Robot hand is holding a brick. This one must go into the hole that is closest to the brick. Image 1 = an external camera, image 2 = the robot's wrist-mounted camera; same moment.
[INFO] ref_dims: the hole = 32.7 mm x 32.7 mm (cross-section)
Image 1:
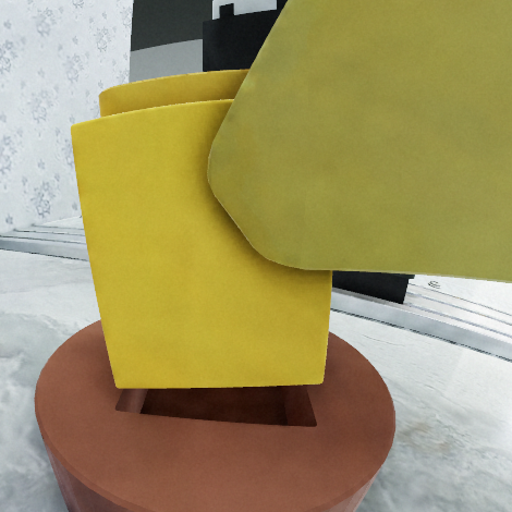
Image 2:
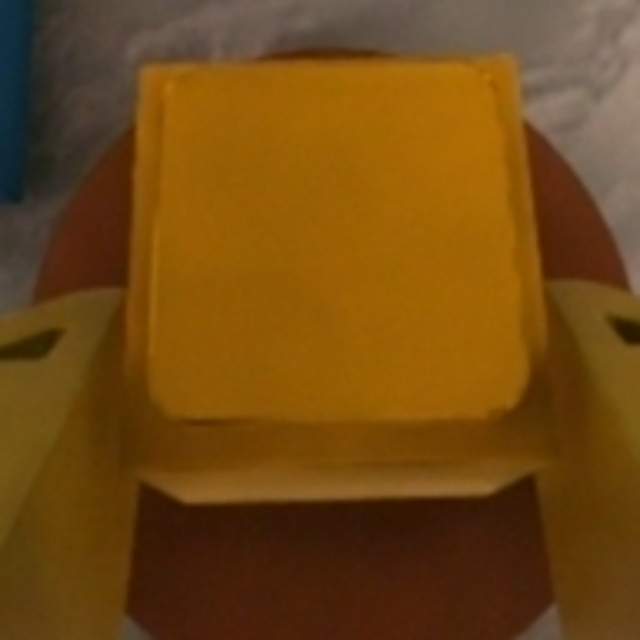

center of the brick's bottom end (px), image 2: [332, 338]
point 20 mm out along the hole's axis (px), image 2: [329, 332]
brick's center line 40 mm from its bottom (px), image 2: [333, 239]

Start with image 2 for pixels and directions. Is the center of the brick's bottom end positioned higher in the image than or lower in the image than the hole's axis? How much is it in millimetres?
higher, 0.2 mm
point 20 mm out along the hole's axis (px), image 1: [227, 265]
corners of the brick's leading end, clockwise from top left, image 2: [191, 200], [465, 193], [491, 494], [182, 502]
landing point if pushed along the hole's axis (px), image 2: [332, 341]
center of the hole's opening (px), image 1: [219, 365]
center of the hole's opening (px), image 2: [331, 343]

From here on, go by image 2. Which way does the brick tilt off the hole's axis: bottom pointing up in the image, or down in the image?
down

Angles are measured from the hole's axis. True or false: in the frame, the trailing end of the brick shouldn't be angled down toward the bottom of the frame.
False
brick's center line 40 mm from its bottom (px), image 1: [203, 114]
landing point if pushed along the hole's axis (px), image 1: [218, 365]
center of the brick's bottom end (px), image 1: [220, 339]
